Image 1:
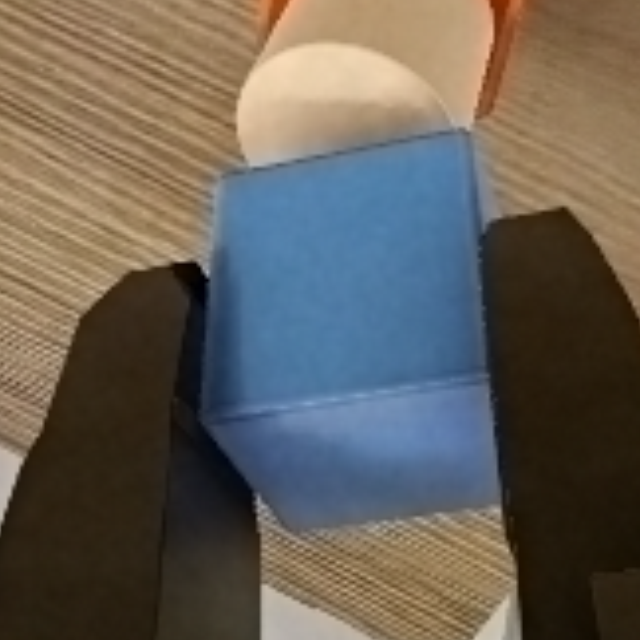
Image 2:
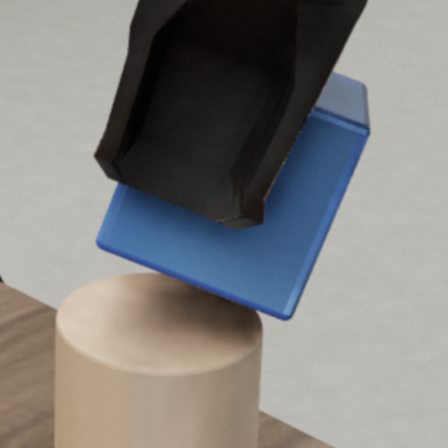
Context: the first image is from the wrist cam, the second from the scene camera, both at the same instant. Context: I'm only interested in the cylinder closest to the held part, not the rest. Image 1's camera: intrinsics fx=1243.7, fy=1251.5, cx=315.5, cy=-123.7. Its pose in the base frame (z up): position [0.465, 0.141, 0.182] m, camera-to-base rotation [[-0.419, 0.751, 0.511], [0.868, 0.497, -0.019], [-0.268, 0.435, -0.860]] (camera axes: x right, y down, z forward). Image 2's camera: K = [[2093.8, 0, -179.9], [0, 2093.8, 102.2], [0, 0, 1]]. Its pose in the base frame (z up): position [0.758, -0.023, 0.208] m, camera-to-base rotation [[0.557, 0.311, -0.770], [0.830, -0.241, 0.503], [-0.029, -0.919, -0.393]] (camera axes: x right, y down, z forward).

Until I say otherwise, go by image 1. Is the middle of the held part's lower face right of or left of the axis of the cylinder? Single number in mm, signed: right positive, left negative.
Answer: +6.1
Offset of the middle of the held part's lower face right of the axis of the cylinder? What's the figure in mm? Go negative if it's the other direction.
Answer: +6.1
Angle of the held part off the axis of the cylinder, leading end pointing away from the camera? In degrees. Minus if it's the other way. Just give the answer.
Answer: -10.0
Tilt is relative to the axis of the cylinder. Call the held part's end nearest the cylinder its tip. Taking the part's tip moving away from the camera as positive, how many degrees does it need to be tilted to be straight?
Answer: 10.0°
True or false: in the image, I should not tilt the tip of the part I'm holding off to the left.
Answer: True
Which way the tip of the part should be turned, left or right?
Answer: It should be turned to the right.
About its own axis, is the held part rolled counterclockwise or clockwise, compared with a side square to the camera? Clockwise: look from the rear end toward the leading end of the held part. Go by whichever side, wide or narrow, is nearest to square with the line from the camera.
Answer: Counterclockwise
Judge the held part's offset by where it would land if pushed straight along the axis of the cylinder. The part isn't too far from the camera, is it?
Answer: Yes, it is.
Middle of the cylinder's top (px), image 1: [344, 144]
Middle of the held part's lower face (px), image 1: [372, 217]
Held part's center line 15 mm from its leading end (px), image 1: [376, 336]
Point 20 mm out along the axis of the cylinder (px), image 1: [299, 257]
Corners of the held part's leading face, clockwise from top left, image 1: [212, 171], [468, 121], [518, 259], [289, 298]
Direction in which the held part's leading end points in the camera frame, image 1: [0.00, -0.65, 0.76]
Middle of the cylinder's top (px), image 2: [158, 318]
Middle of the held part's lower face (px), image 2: [197, 256]
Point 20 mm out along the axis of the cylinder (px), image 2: [163, 190]
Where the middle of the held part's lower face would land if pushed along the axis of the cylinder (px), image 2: [195, 307]
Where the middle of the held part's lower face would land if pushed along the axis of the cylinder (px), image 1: [387, 172]
